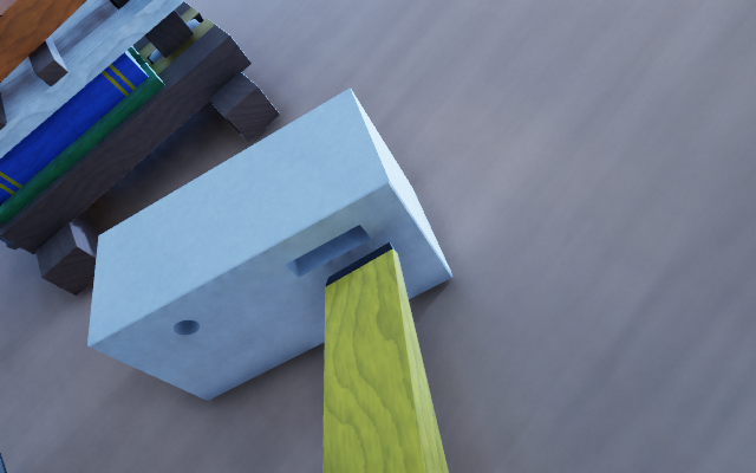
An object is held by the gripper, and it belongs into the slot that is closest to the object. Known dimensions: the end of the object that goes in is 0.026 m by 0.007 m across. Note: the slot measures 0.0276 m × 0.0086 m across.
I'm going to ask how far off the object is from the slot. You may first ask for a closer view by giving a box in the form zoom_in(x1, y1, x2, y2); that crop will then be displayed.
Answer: zoom_in(190, 143, 520, 473)
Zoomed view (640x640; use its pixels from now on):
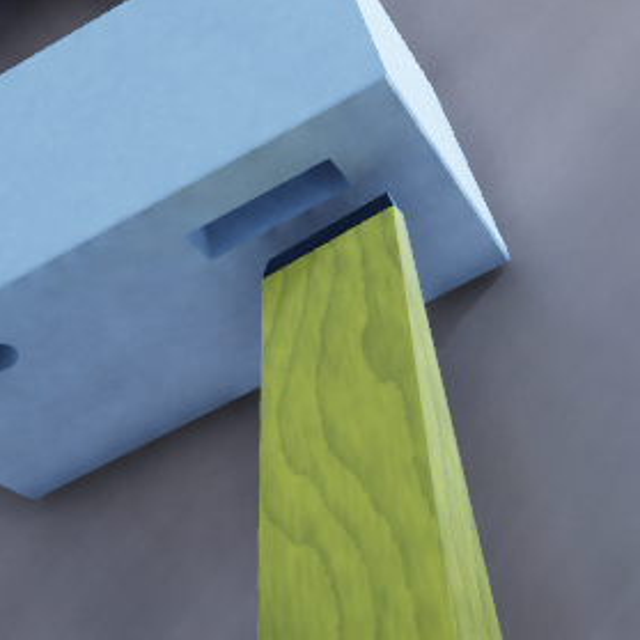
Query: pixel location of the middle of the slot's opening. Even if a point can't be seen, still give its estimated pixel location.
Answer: x=268, y=210
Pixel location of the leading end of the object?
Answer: x=328, y=227
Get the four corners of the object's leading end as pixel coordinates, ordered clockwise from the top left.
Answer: x=266, y=258, x=387, y=189, x=393, y=195, x=273, y=264
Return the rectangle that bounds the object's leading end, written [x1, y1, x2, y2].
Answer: [266, 189, 393, 264]
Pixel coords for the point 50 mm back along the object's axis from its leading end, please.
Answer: x=359, y=492
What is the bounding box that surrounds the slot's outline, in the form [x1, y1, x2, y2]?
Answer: [183, 157, 352, 260]
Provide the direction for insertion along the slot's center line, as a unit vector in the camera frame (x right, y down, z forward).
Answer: [-0.26, -0.72, 0.65]
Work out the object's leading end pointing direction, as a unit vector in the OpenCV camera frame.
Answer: [-0.10, -0.64, 0.76]
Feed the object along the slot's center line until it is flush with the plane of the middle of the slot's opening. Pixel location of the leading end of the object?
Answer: x=321, y=205
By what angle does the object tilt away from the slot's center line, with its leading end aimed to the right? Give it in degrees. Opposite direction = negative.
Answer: +8
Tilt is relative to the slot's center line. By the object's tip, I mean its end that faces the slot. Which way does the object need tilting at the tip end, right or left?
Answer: Left
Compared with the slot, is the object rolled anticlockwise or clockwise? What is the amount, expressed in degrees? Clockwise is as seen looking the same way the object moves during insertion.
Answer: Anticlockwise, 7°
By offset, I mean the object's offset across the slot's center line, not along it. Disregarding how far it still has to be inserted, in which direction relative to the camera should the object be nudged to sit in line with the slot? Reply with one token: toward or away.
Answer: toward
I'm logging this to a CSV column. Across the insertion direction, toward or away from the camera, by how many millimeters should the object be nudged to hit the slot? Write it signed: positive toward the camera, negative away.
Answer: 2.6
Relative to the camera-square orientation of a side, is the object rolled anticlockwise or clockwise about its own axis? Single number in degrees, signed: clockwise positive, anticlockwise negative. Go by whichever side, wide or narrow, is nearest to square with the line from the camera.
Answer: -30
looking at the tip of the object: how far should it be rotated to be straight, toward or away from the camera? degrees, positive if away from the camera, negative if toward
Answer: -9°
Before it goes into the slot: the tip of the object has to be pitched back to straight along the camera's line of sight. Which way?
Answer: Toward the lens
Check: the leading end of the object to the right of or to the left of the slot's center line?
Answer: Right
